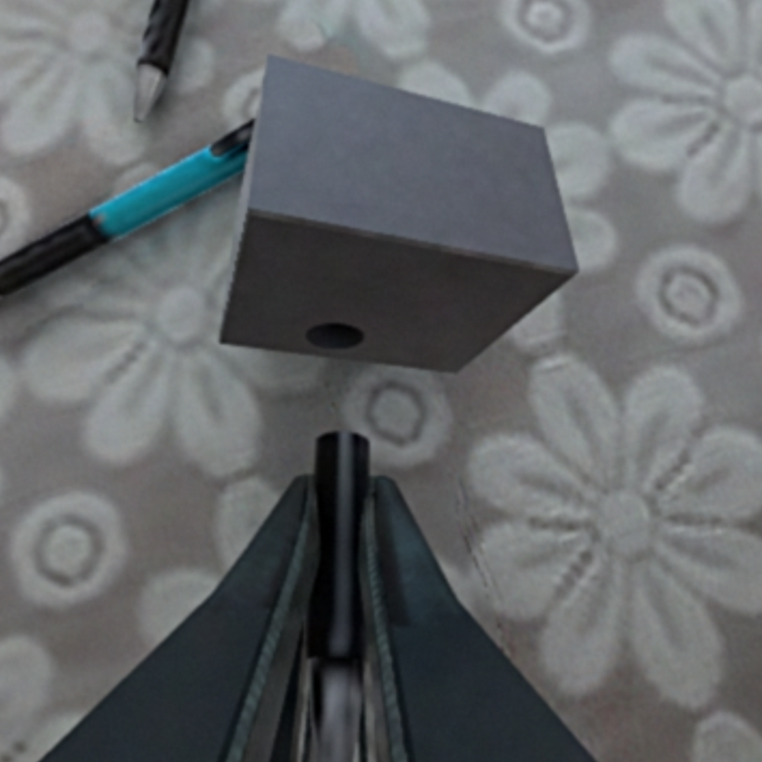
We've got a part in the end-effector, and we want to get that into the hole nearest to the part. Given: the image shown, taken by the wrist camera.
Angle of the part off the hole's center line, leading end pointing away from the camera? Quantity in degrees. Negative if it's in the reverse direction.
9
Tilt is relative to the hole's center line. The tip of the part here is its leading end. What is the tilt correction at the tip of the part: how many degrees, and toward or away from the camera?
9° toward the camera
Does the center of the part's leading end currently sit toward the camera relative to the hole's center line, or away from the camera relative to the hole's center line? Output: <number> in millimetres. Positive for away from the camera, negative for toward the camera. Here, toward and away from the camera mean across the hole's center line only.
5.5
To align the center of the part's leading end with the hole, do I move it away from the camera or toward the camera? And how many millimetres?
Toward, 5.5 mm
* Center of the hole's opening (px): [335, 336]
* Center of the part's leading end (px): [342, 443]
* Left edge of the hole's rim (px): [305, 336]
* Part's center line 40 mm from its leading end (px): [335, 724]
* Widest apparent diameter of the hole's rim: 60 px
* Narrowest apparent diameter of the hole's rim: 26 px
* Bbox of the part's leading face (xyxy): [314, 430, 370, 454]
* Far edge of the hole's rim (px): [335, 349]
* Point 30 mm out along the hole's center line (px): [331, 503]
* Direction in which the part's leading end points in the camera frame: [0.00, -0.76, 0.64]
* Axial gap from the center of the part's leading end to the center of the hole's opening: 18.7 mm
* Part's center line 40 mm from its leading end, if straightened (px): [338, 721]
